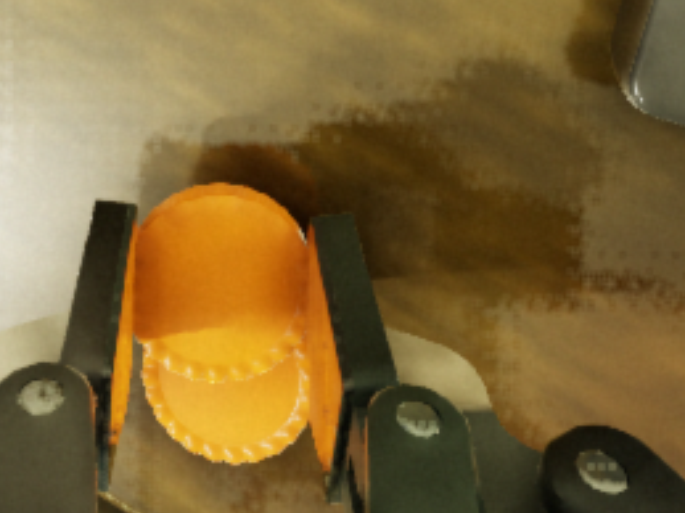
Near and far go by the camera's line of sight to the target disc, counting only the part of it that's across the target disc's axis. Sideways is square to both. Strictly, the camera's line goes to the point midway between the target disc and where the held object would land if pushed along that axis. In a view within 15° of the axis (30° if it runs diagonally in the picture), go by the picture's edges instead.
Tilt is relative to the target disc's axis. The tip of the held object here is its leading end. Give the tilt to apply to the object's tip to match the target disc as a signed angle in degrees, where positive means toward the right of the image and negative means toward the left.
+11°
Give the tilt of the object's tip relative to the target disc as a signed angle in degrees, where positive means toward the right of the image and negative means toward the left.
-11°
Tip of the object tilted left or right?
Left
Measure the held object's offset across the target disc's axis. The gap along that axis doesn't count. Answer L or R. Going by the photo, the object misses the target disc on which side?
L
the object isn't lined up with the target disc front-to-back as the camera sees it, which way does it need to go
back, away from the camera
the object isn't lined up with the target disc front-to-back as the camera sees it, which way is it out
forward, toward the camera
